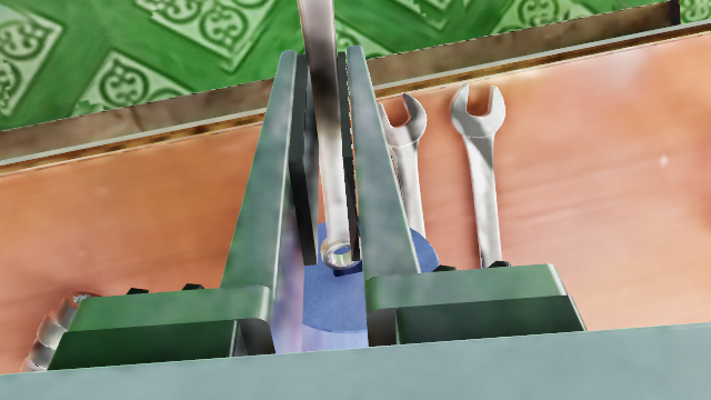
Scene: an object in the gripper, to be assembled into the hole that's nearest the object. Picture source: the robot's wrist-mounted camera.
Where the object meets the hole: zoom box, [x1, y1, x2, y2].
[240, 110, 470, 340]
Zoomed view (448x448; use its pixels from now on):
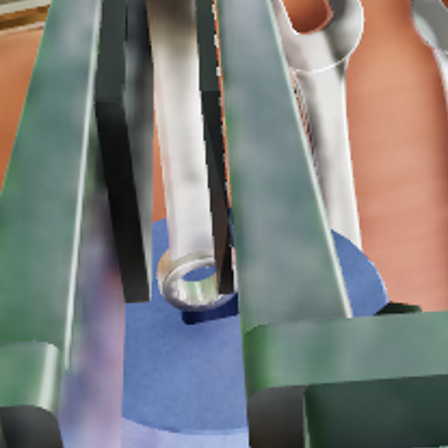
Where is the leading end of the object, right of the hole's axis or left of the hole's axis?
Left
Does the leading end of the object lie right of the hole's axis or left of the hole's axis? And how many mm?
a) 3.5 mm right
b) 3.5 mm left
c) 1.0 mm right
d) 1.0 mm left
b
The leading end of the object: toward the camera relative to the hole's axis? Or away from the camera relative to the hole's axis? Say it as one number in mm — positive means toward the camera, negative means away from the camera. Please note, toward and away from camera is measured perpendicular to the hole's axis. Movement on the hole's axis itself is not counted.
0.2
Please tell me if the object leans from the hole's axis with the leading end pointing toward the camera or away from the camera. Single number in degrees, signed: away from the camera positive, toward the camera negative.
7.3
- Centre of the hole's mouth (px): [222, 305]
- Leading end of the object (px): [202, 301]
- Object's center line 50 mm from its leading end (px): [177, 88]
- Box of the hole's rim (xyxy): [177, 286, 268, 326]
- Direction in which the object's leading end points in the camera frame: [0.06, 0.73, 0.68]
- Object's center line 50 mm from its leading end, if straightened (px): [175, 65]
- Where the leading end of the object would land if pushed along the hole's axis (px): [203, 308]
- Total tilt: 7.3°
